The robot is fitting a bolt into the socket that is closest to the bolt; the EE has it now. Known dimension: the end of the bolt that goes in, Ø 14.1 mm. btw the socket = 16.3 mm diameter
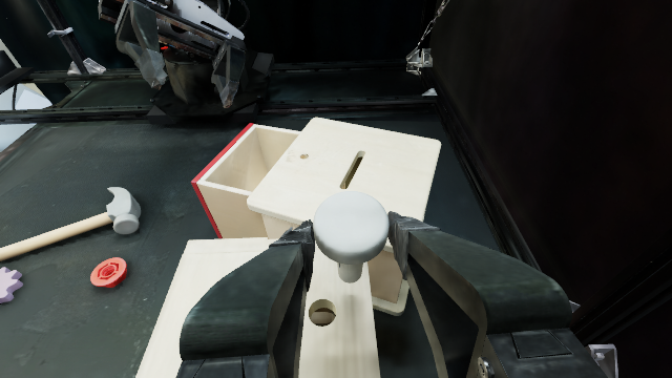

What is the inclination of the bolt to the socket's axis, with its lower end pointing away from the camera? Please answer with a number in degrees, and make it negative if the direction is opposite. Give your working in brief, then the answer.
If it were straight, the bolt would be seen about 31° from end-on
It's seen about 24° from end-on
Its back end leans 31 - 24 = 7° closer to the camera, so its lower end points farther from the camera
Answer: +7
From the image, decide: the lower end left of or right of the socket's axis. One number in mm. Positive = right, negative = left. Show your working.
Lower end at (349, 271), socket at (322, 312)
Gap along the axis ≈ 18.7 mm
Pushed straight in, it lands at (349, 288)
Its miss has a component of 28.7 px right
Scale that way ≈ 1.66 px/mm
Offset = 28.7 / 1.66 = 17.3 mm
Answer: +17.3
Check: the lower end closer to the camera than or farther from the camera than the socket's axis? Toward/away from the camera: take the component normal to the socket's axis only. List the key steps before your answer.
Lower end at (349, 271), socket at (322, 312)
Gap along the axis ≈ 18.7 mm
Pushed straight in, it lands at (349, 288)
Its miss has a component of 22.5 px farther from the camera
Scale that way ≈ 1.58 px/mm
Offset = 22.5 / 1.58 = 14.2 mm
Answer: farther
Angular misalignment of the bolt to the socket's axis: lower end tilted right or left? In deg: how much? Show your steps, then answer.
Lower end at (349, 271)
50 mm back along its center line: (350, 226)
If it were straight, that would be at (350, 214)
The difference has a component of 0.7 px left
At about 2.17 px/mm, that's 0.7 / 2.17 = 0.3 mm
Its back end leans asin(0.3 / 50) = 0° that way
Answer: 0°
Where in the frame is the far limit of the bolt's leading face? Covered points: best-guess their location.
(349, 260)
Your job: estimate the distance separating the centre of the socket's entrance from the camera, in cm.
19.8 cm
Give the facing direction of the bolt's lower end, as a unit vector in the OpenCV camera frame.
[0.03, 0.62, 0.78]
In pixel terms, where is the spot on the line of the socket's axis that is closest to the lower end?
(320, 296)
